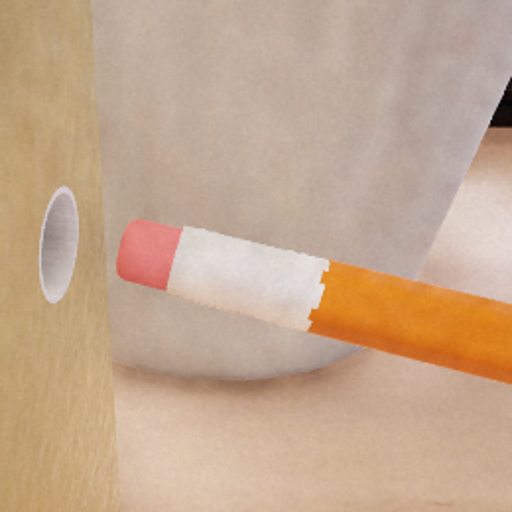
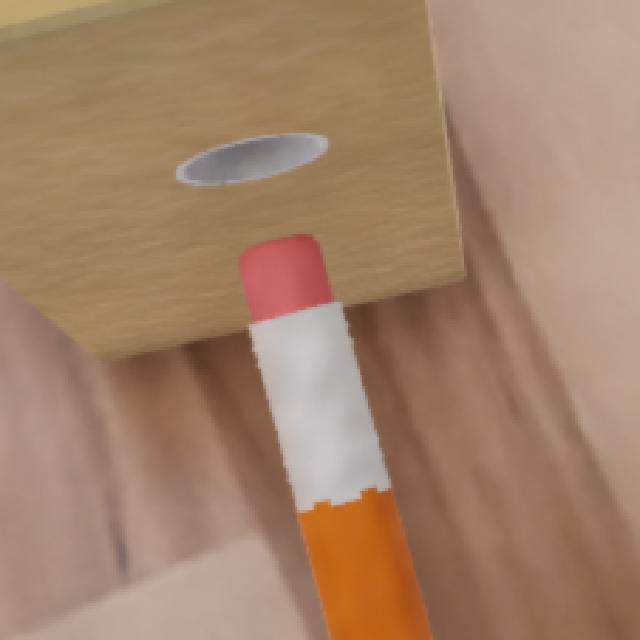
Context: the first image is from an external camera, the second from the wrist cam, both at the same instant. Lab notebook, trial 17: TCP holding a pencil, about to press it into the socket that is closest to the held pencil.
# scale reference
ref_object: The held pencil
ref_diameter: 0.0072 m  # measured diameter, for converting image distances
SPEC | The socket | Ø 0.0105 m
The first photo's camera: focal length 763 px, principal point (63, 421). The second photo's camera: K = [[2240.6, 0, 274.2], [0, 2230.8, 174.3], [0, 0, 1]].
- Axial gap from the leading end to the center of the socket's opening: 6.5 mm
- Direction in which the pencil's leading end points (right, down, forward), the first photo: [-0.95, -0.27, 0.14]
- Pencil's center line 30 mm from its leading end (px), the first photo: (427, 323)

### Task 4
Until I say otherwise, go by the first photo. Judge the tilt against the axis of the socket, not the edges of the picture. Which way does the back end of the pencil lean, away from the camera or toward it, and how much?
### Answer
Away from the camera, 8 degrees.
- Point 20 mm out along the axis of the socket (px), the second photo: (308, 421)
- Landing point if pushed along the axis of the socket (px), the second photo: (256, 157)
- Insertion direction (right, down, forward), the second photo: [-0.21, -0.95, 0.25]

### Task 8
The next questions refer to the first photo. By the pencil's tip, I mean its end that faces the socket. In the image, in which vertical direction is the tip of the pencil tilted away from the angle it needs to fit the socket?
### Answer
Up

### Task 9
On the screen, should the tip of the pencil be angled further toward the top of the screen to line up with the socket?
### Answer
No
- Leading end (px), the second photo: (274, 240)
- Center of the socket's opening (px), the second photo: (252, 159)
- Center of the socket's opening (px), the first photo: (59, 245)
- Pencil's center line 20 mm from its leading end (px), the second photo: (345, 505)
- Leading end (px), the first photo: (121, 247)

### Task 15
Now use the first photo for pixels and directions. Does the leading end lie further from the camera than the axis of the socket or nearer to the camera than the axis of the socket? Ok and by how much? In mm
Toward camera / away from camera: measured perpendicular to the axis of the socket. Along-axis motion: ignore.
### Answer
Further, 0.1 mm
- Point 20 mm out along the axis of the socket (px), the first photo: (257, 267)
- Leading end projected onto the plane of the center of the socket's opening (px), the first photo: (60, 240)
